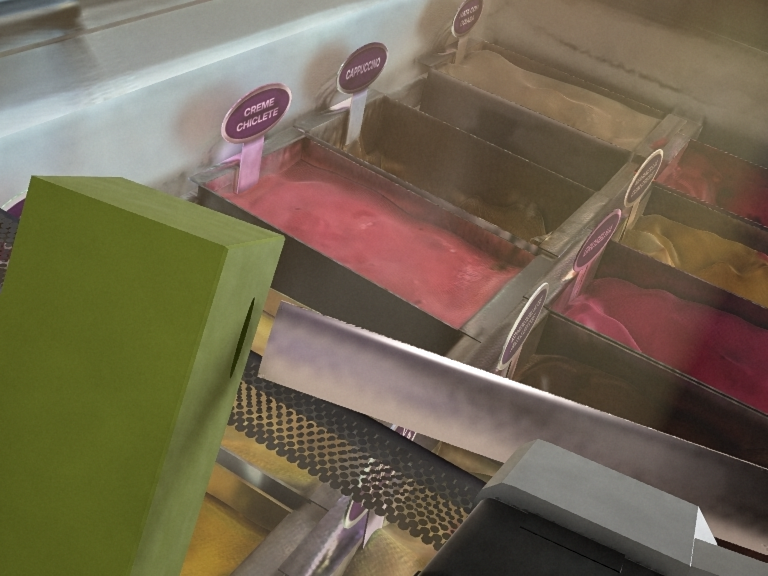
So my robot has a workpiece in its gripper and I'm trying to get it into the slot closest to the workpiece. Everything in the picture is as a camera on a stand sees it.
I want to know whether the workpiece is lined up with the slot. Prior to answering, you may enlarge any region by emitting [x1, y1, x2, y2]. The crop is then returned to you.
[190, 140, 580, 530]
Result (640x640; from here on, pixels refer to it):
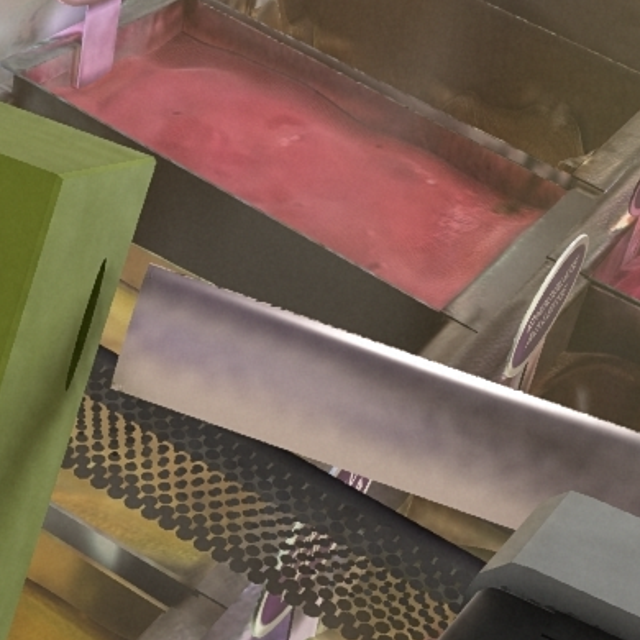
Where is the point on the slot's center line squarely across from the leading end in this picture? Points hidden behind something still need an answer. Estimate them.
(116, 337)
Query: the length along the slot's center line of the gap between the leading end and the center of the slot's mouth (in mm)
4.0 mm
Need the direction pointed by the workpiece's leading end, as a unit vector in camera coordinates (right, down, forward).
[-0.94, -0.33, 0.04]
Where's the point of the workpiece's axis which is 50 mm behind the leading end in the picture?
(523, 463)
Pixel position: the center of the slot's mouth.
(85, 325)
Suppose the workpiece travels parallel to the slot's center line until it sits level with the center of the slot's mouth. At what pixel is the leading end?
(99, 314)
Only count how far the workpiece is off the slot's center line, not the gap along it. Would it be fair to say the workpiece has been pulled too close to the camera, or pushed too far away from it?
pushed
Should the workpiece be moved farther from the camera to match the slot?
No
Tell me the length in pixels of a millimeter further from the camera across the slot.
2.3
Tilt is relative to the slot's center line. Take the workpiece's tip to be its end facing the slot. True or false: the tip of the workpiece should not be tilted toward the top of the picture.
False
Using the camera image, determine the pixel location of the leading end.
(130, 325)
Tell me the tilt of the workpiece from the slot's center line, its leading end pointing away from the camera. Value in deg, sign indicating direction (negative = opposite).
-6
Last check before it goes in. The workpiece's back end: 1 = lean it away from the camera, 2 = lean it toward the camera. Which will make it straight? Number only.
2
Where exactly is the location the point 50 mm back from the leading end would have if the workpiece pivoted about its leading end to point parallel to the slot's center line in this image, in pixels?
(523, 474)
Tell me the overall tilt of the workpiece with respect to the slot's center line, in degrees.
6°
